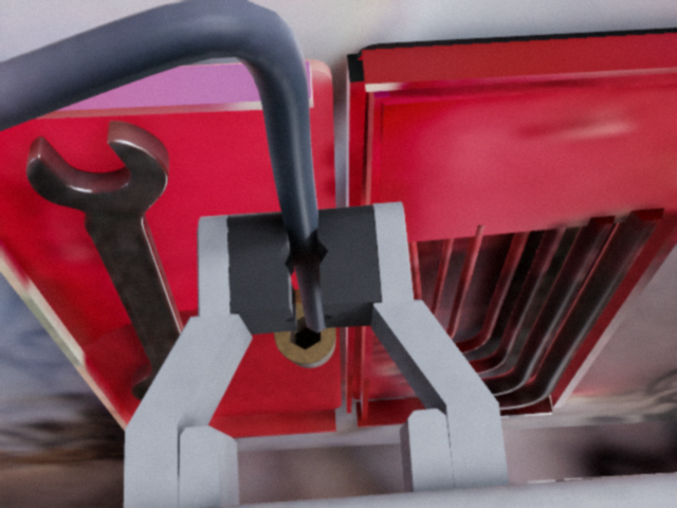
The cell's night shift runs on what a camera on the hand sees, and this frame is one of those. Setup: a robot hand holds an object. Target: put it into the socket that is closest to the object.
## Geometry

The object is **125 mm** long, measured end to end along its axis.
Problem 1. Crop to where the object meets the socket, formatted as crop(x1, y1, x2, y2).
crop(260, 260, 370, 370)
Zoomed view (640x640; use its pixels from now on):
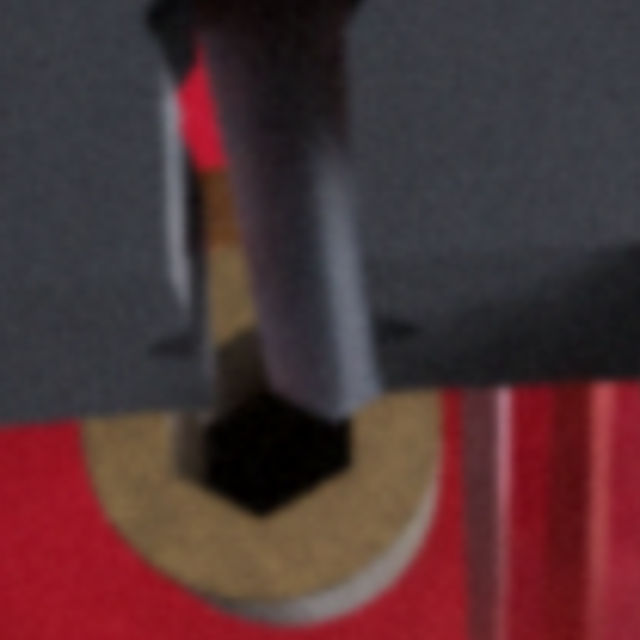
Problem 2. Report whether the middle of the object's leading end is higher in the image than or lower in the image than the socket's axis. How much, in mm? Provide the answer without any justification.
Higher, 1.0 mm
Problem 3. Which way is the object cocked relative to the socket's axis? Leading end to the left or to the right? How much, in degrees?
Right, 1 degree
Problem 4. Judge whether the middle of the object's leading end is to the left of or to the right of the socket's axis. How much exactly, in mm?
Right, 4.0 mm
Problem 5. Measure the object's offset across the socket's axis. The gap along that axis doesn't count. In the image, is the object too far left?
No
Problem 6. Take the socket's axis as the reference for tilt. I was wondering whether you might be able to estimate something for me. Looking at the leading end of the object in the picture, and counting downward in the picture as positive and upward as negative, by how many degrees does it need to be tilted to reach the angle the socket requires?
-10°
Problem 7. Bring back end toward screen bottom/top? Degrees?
Toward screen bottom, 10°
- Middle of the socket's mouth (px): (260, 420)
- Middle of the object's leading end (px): (333, 350)
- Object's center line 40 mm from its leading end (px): (280, 51)
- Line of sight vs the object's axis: 15 degrees
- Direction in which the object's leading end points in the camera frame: [0.02, 0.33, 0.94]
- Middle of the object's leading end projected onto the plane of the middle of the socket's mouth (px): (345, 399)
